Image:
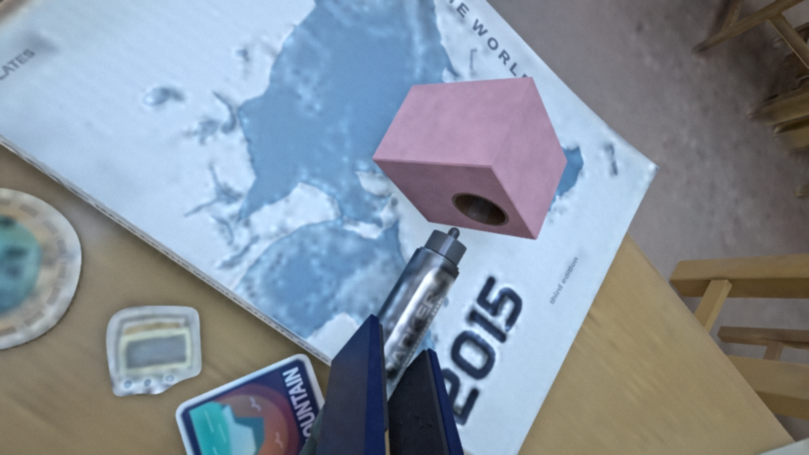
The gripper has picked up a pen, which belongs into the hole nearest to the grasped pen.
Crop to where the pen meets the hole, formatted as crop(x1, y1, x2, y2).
crop(310, 150, 550, 390)
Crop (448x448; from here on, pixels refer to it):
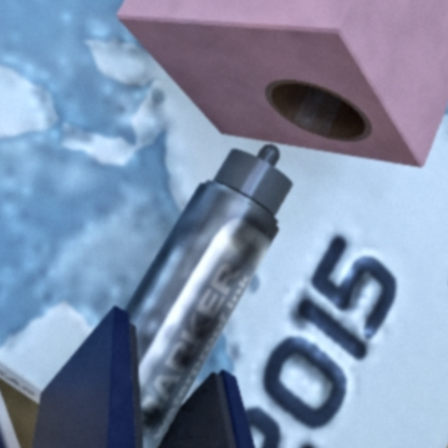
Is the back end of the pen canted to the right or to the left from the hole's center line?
Left
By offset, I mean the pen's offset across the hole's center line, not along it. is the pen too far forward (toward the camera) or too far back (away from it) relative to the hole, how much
too far back, 9 mm
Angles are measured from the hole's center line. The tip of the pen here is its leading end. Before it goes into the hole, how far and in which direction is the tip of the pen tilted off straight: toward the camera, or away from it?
7.8° toward the camera
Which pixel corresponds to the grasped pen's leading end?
[274, 145]
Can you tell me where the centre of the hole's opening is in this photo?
[317, 111]
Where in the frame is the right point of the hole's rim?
[364, 132]
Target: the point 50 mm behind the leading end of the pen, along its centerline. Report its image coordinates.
[160, 342]
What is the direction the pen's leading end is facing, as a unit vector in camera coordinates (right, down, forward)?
[0.51, -0.84, 0.17]
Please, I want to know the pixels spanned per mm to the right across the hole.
4.6
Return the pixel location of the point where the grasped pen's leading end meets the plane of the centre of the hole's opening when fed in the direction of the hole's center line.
[288, 115]
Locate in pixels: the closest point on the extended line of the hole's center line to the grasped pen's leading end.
[303, 142]
